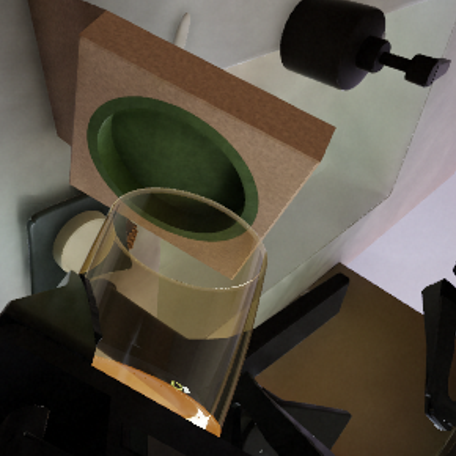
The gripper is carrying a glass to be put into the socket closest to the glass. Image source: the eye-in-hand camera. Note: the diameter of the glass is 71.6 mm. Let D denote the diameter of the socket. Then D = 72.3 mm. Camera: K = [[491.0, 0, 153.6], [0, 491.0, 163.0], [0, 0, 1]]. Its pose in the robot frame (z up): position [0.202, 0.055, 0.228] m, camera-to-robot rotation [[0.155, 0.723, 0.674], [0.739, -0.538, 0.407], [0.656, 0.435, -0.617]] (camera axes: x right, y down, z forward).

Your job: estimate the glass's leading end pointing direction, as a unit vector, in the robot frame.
[-0.02, 0.88, -0.48]
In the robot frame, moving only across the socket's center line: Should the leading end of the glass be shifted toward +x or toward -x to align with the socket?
-x
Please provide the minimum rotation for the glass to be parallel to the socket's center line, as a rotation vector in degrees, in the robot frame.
[9, 0, -1]
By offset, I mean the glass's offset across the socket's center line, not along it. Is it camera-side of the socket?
No.
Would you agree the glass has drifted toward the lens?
No
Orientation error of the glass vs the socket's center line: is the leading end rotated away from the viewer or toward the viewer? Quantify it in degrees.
Away, 3°
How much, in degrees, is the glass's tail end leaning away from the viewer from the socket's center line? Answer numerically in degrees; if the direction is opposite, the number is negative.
-3
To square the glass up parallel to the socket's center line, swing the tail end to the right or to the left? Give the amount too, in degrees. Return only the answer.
Left, 9°
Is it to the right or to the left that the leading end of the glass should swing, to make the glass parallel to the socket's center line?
Right
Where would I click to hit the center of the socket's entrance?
[167, 175]
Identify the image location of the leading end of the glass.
[185, 243]
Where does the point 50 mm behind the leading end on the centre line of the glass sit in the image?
[145, 351]
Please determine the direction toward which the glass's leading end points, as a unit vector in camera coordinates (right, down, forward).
[0.33, -0.70, 0.64]
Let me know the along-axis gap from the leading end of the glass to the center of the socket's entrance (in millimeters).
15.9 mm
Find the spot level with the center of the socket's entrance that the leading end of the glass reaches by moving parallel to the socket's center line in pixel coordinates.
[200, 217]
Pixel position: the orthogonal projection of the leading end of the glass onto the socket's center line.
[149, 201]
